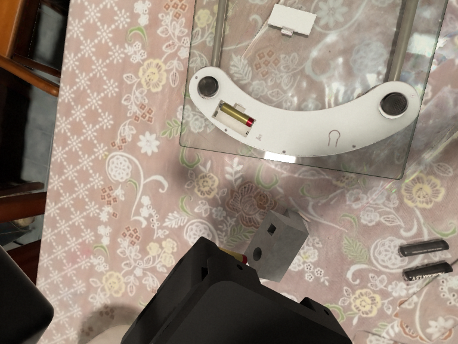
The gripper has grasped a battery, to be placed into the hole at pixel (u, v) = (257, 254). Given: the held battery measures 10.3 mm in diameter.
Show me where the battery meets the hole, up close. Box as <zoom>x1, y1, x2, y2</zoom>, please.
<zoom>180, 220, 280, 320</zoom>
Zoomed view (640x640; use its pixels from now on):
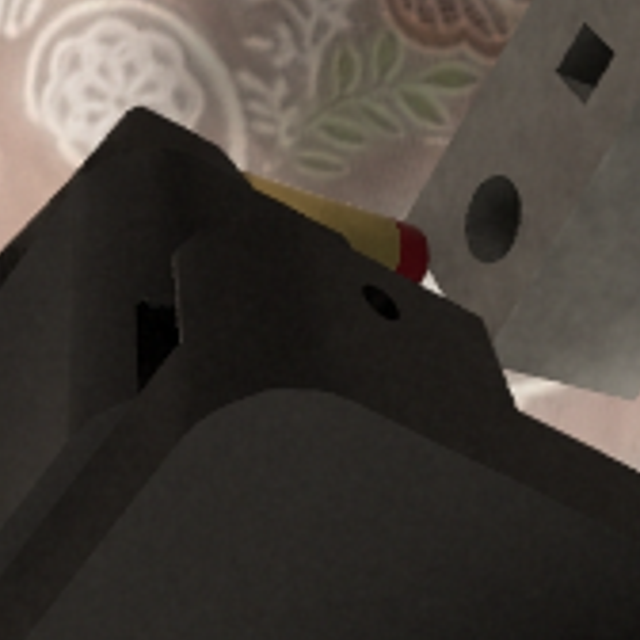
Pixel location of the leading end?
[413, 262]
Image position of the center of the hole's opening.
[492, 218]
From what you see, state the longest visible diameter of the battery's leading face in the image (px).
68
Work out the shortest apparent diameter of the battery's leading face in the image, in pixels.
45
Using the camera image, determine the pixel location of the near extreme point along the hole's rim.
[520, 226]
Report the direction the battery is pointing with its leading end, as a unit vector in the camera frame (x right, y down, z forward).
[0.73, 0.43, 0.53]
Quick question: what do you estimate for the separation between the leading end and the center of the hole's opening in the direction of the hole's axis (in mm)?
8.3
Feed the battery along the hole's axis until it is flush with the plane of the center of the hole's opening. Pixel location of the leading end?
[456, 275]
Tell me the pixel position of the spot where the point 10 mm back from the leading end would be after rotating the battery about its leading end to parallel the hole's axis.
[358, 247]
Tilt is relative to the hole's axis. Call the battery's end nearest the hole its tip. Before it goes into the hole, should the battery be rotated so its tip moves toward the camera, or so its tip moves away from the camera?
It should be rotated so its tip moves toward the camera.
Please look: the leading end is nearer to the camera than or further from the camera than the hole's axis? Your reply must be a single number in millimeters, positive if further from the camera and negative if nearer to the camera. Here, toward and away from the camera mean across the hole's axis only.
5.6
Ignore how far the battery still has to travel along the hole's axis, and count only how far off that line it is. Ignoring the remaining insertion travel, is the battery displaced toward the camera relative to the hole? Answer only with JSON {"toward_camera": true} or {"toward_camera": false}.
{"toward_camera": false}
